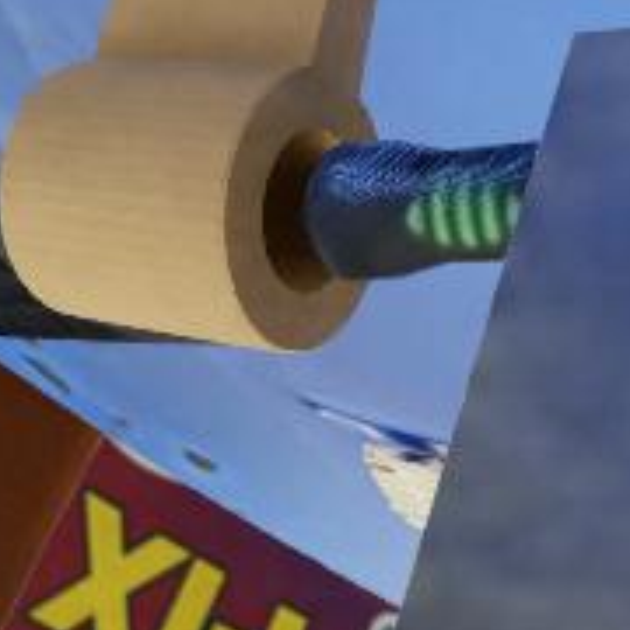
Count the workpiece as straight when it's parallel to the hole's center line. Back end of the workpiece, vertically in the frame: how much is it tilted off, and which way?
8°, up
